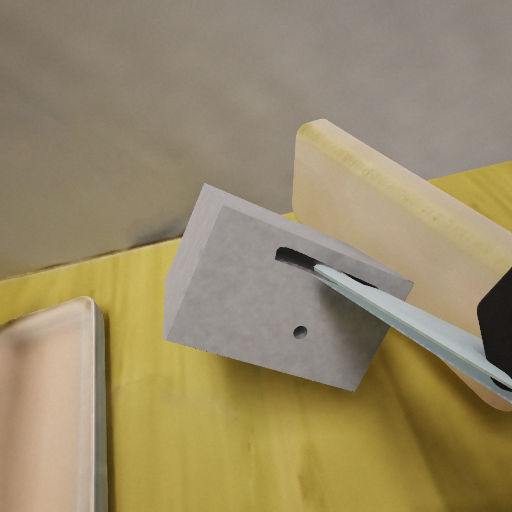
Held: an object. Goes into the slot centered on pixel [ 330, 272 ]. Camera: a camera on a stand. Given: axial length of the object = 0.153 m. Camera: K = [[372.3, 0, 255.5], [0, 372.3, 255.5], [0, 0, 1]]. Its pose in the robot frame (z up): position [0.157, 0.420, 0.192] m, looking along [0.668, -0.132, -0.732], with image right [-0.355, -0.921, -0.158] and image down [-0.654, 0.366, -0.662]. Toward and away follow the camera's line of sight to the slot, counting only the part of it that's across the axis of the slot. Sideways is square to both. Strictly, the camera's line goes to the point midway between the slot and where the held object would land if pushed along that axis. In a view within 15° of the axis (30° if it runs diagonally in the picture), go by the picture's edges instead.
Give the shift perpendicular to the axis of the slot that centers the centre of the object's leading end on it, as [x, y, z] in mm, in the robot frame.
[3.7, 8.4, 6.6]
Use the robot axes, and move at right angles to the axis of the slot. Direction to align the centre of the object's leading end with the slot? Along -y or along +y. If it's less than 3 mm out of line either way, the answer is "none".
+y
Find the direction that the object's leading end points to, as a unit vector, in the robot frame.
[0.85, 0.03, -0.52]
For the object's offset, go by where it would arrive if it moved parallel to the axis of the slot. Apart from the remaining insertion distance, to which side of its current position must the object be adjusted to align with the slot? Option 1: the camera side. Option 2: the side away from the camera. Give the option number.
1
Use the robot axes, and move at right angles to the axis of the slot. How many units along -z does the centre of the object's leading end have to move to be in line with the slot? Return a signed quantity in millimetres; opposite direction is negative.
-7
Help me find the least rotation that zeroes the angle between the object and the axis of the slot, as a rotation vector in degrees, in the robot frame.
[-2, -4, -3]
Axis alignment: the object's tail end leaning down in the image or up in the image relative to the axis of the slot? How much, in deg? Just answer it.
5° up
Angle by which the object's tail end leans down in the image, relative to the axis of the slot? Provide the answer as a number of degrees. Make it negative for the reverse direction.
-5
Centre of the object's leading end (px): [362, 287]
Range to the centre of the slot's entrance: 13.5 cm
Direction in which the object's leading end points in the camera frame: [-0.25, -0.20, 0.95]
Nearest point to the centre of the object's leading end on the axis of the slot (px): [336, 277]
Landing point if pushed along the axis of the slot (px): [356, 282]
